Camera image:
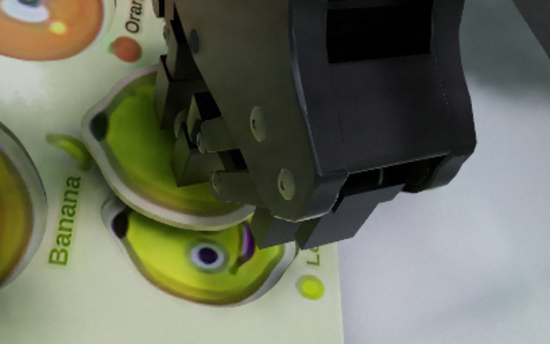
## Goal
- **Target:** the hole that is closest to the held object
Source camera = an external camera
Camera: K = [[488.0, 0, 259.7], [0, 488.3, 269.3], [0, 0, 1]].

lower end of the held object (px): (192, 147)
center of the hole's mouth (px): (208, 224)
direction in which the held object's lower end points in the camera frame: [-0.29, 0.24, 0.93]
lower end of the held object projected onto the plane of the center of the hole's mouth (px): (183, 169)
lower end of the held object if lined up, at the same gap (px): (218, 206)
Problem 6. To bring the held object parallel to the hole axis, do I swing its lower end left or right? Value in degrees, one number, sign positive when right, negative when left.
-1
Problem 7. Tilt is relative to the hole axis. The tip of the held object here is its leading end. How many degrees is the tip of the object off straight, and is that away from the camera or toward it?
9°, away from the camera
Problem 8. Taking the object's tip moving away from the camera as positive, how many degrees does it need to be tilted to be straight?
-9°
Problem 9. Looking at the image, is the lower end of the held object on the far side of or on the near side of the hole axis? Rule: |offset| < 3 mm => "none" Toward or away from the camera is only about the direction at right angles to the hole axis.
far side
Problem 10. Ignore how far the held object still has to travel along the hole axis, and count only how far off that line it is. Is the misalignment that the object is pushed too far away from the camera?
Yes
